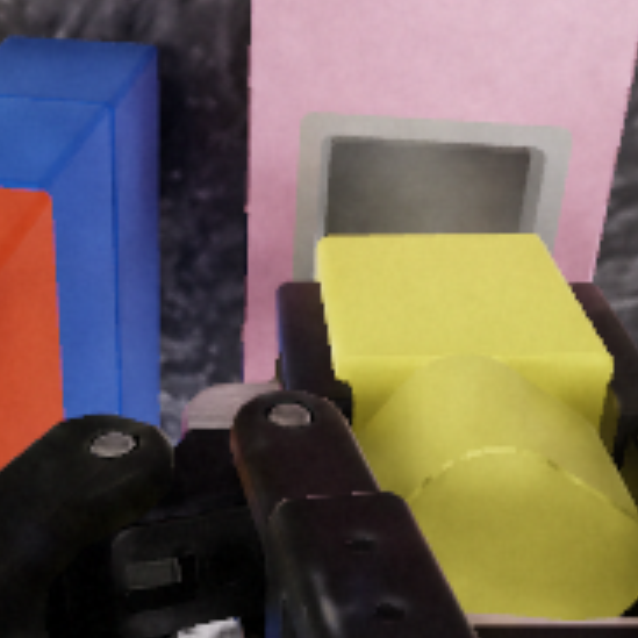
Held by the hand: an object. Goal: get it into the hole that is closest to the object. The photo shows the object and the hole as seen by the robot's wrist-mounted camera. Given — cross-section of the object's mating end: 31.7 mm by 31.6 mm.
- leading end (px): (421, 335)
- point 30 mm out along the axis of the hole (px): (416, 327)
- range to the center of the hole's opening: 20.6 cm
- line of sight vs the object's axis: 28 deg
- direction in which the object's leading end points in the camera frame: [0.03, -0.50, 0.86]
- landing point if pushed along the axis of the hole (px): (425, 251)
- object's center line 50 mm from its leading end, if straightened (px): (410, 544)
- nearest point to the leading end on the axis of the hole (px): (416, 326)
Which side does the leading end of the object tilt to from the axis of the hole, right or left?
left
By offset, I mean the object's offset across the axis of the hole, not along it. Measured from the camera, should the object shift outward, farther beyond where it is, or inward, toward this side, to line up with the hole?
Inward
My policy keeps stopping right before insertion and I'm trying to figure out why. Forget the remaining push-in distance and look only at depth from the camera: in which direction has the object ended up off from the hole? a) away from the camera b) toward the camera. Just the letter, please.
a
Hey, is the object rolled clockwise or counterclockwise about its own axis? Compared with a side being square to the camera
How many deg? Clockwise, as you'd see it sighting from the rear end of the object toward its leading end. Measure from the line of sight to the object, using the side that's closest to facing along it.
clockwise, 19 deg
